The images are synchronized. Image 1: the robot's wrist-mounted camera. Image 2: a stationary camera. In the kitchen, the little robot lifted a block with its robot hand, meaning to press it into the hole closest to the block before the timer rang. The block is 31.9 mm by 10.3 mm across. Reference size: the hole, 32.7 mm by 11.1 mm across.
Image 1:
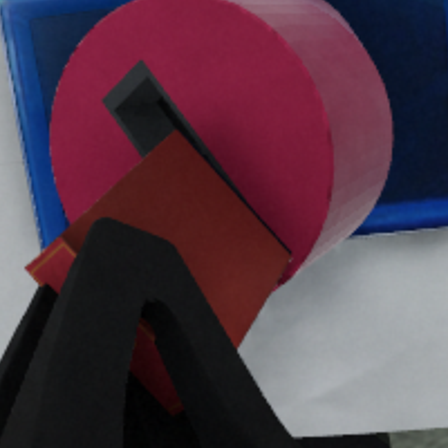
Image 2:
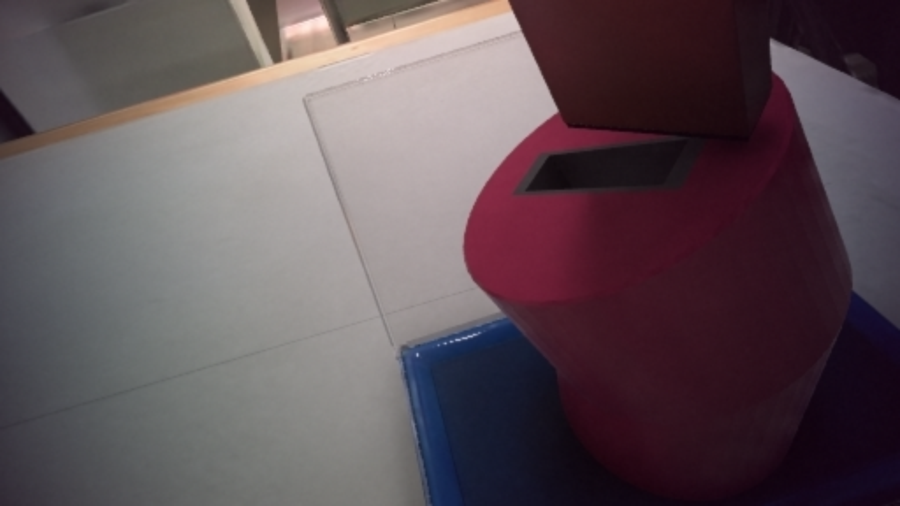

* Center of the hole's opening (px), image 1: (177, 156)
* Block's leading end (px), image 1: (219, 204)
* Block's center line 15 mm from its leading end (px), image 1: (188, 242)
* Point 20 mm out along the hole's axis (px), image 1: (121, 174)
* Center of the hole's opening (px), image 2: (597, 167)
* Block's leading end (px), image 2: (659, 112)
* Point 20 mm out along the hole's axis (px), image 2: (545, 86)
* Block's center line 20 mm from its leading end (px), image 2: (631, 12)
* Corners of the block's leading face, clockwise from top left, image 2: (590, 89), (773, 93), (749, 143), (565, 128)
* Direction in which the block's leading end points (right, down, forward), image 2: [0.48, 0.54, 0.69]
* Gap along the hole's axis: 0.0067 m
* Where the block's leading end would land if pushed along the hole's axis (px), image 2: (674, 141)
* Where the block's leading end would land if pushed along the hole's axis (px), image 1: (235, 197)

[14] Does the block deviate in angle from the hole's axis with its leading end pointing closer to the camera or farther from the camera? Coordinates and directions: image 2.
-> Farther

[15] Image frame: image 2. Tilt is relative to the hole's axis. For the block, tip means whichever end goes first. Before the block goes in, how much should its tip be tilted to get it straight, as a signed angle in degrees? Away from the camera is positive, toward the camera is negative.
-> -13°

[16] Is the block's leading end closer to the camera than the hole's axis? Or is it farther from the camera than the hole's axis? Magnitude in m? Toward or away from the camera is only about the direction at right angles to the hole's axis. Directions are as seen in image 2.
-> Closer, 0.0054 m

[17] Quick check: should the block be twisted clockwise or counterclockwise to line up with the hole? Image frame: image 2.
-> counterclockwise

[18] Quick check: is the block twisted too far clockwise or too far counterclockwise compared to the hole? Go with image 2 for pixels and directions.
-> clockwise

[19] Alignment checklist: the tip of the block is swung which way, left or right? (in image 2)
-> left

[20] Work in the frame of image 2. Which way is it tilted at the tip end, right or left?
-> left

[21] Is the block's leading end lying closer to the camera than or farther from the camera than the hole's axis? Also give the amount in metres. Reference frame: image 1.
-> Closer, 0.0092 m
